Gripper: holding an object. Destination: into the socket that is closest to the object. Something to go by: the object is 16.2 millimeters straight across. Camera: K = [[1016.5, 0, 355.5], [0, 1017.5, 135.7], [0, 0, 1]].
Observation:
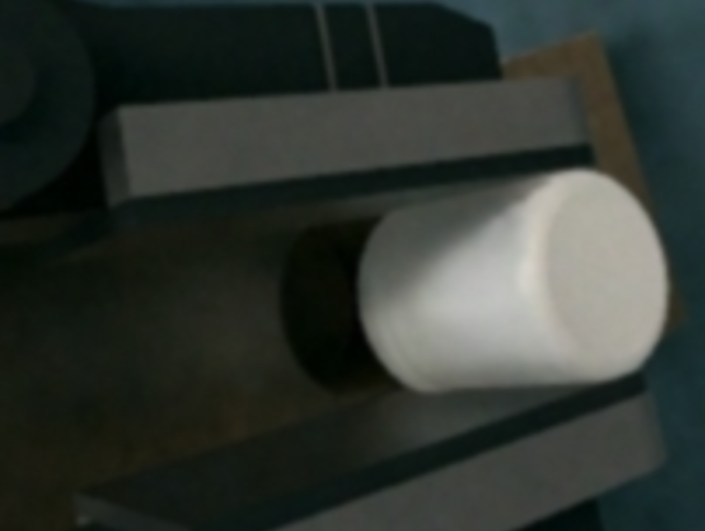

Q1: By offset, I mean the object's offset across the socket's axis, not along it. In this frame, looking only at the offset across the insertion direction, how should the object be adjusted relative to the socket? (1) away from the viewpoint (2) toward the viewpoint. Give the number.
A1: 1
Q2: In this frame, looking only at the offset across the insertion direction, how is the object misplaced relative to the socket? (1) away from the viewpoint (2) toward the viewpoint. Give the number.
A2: 2
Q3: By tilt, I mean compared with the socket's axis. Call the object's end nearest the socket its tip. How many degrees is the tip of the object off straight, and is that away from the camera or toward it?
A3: 5°, away from the camera
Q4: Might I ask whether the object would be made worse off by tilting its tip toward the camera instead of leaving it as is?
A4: No
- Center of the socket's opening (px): (354, 301)
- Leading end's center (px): (435, 294)
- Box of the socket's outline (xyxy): [279, 209, 422, 397]
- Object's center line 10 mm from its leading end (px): (518, 283)
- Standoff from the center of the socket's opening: 14.8 mm
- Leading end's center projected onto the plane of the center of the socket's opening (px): (326, 305)
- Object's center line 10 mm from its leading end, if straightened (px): (526, 285)
